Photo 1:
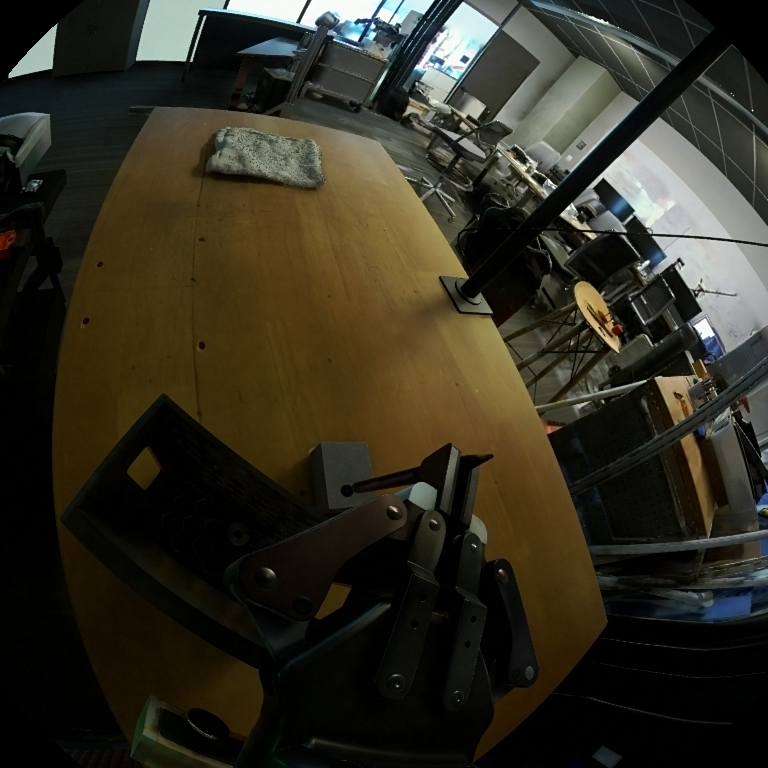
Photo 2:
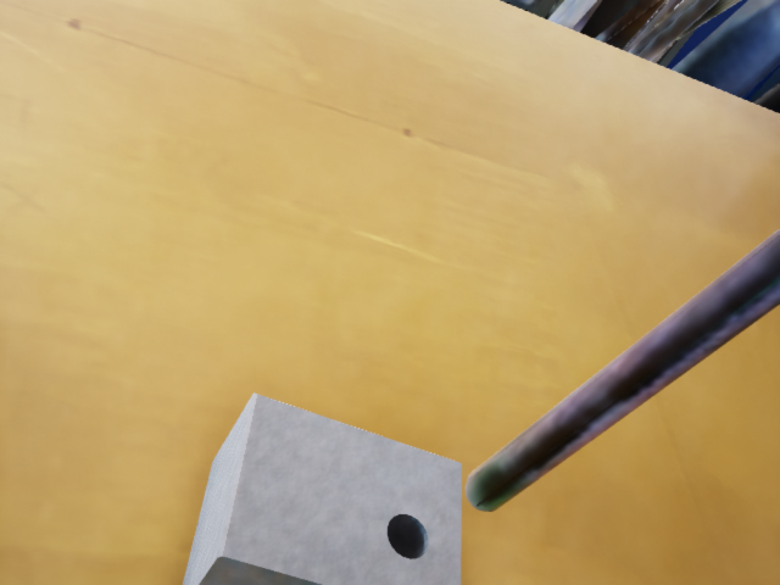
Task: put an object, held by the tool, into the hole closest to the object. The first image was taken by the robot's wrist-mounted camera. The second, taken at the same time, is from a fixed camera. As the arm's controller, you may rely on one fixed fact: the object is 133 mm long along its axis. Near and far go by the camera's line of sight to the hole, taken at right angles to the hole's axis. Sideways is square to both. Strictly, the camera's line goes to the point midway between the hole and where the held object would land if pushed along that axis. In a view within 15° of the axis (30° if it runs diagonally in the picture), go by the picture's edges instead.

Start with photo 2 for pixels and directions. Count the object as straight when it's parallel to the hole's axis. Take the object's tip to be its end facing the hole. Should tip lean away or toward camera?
away

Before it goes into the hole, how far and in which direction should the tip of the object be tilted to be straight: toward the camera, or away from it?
4° away from the camera

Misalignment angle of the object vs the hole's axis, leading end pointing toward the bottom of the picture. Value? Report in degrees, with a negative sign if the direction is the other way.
-5
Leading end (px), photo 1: [356, 487]
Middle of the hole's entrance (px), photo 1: [347, 490]
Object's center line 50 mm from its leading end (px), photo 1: [390, 481]
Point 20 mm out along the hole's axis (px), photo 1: [356, 485]
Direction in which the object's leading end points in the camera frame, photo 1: [-0.48, 0.35, 0.81]
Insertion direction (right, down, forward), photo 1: [-0.46, 0.46, 0.76]
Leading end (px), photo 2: [478, 495]
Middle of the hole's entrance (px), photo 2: [407, 536]
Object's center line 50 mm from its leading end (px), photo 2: [651, 365]
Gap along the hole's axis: 27.2 mm
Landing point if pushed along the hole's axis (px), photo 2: [418, 553]
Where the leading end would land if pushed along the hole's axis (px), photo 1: [343, 494]

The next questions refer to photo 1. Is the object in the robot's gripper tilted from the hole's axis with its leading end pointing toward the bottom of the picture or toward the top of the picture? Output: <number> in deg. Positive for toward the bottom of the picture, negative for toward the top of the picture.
-7

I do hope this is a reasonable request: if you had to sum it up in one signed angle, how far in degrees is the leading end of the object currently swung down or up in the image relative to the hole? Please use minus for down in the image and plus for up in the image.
+7°
